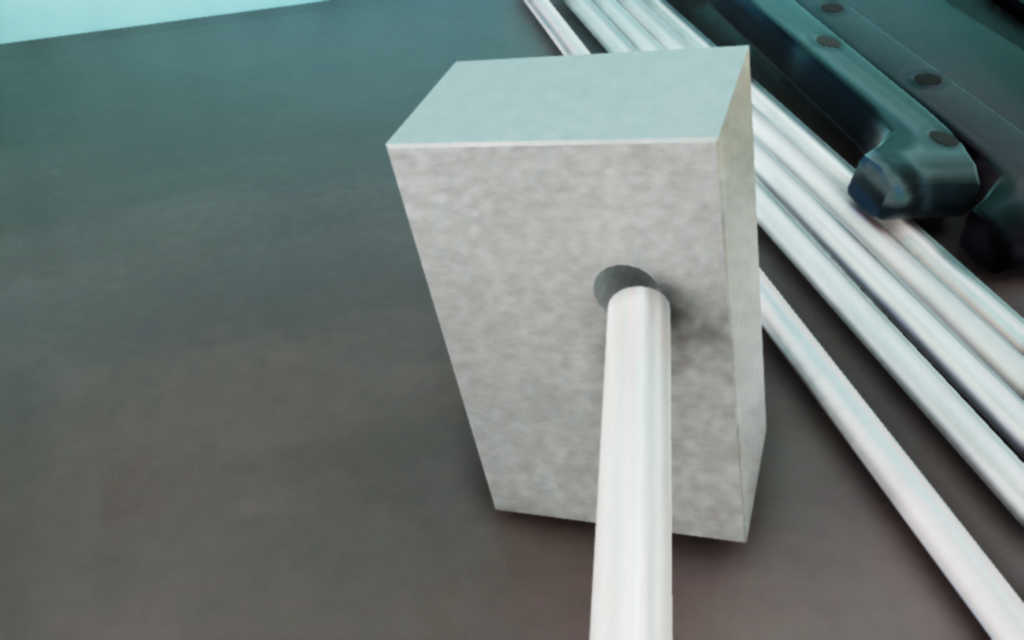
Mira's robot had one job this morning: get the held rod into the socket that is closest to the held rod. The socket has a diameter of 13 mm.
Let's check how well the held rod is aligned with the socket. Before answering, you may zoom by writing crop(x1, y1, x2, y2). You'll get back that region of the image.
crop(540, 260, 780, 500)
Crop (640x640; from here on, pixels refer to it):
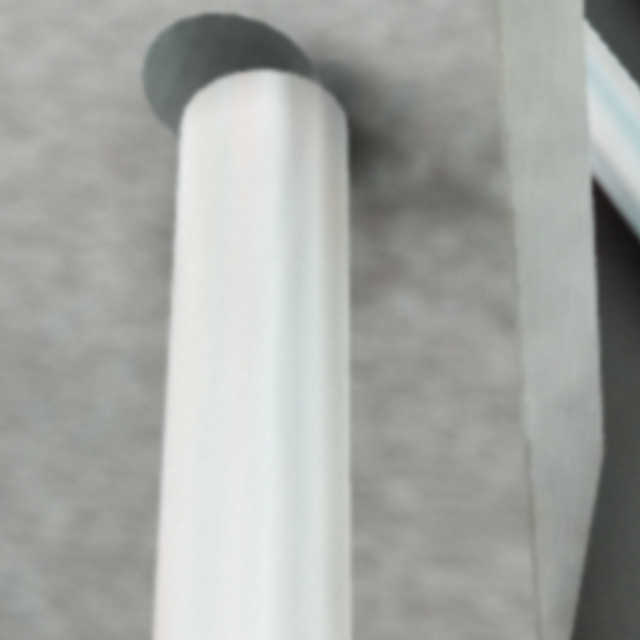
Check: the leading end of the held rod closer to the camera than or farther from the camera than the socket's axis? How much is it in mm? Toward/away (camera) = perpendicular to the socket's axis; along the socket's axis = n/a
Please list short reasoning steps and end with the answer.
Leading end at [263, 127], socket at [231, 88]
Gap along the axis ≈ 3.7 mm
Pushed straight in, it lands at [275, 95]
Its miss has a component of 8.3 px closer to the camera
Scale that way ≈ 10.89 px/mm
Offset = 8.3 / 10.89 = 0.8 mm
So: closer, 0.8 mm
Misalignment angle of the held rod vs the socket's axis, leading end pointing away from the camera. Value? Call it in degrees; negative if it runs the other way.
-4
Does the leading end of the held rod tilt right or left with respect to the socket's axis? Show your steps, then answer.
Leading end at [263, 127]
30 mm back along its center line: [255, 476]
If it were straight, that would be at [156, 426]
The difference has a component of 111.5 px right
At about 16.44 px/mm, that's 111.5 / 16.44 = 6.8 mm
Its rear end leans asin(6.8 / 30) = 13° that way, so its leading end points left
So: left
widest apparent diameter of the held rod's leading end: 166 px
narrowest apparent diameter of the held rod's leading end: 115 px
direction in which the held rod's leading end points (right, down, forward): [0.11, -0.73, 0.68]
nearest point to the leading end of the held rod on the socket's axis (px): [219, 120]
